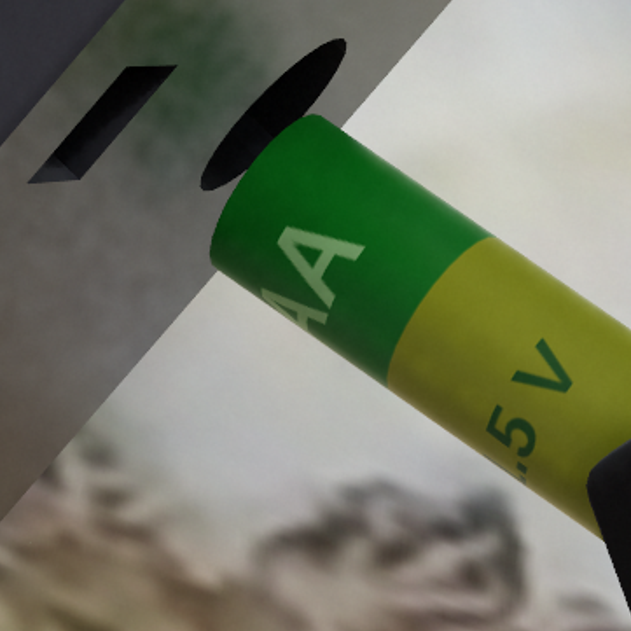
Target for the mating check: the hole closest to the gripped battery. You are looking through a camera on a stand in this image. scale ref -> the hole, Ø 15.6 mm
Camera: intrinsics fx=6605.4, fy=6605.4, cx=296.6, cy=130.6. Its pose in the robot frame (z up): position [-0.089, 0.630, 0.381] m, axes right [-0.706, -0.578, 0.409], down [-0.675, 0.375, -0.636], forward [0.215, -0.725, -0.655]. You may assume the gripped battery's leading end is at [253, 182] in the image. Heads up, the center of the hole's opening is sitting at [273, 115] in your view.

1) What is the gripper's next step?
Tilt the gripped battery's rear end 8 degrees down in the image and 7 degrees away from the camera, pivoting on its leading end. Shift the gripped battery 4.7 mm up in the image and 2.0 mm away from the camera. Then guide it straight in.
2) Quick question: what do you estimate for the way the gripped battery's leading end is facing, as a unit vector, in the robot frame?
[0.98, 0.02, -0.19]
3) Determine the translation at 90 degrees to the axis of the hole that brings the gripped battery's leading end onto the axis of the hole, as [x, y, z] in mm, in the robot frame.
[0.0, -4.7, 2.1]
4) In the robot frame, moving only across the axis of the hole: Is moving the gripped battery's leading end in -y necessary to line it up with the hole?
Yes
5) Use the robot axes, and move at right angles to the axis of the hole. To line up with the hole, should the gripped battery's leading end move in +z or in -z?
+z
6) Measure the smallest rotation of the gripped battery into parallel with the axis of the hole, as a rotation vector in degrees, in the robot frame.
[0, -11, -1]
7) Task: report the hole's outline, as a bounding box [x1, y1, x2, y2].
[200, 38, 347, 191]
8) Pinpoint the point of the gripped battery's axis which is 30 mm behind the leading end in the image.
[569, 402]
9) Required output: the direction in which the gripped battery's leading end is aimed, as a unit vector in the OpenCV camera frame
[-0.78, -0.54, 0.32]
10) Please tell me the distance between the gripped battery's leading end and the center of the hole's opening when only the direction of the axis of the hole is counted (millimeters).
2.9 mm
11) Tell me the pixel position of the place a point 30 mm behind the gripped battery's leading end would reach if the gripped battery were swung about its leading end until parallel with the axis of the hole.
[538, 455]
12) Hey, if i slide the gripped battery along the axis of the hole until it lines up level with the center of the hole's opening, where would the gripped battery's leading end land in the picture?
[226, 155]
